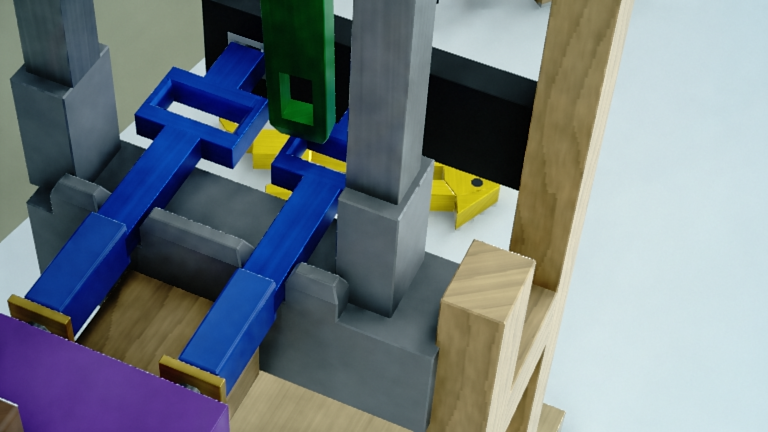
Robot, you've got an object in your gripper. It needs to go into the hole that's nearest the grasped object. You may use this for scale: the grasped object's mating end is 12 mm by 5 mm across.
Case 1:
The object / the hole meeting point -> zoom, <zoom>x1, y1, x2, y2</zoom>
<zoom>140, 0, 440, 300</zoom>
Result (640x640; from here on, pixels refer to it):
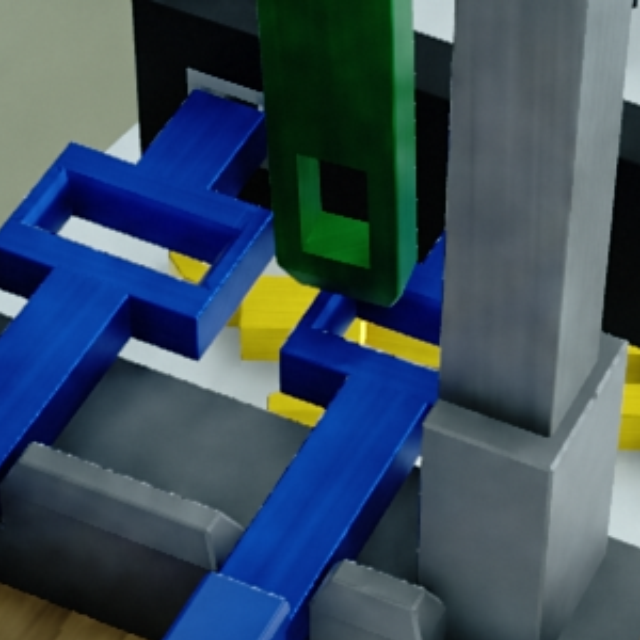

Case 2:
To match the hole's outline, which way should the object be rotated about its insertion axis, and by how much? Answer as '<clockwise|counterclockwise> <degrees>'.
clockwise 5.8

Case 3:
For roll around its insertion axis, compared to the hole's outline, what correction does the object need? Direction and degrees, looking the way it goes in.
Clockwise 5.8°

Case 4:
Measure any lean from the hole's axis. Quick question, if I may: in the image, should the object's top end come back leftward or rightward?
It should come back 1.9° rightward.

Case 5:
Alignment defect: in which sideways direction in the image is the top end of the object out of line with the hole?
Left

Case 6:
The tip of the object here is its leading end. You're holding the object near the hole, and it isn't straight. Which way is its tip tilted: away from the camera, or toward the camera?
away

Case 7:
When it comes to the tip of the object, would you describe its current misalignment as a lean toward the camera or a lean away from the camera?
Away

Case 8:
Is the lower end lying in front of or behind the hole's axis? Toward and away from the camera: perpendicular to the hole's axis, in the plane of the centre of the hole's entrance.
Behind

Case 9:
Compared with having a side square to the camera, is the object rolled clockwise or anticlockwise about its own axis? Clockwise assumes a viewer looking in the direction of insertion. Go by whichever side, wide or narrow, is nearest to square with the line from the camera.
Clockwise

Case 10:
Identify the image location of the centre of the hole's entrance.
[424, 331]

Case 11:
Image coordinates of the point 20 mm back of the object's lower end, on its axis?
[341, 142]

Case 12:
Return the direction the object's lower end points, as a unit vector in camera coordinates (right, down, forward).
[-0.02, 0.59, 0.81]

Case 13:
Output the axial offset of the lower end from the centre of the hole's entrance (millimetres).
1.7

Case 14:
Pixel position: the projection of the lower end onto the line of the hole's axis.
[425, 318]

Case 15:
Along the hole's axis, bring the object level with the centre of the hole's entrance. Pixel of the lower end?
[347, 302]
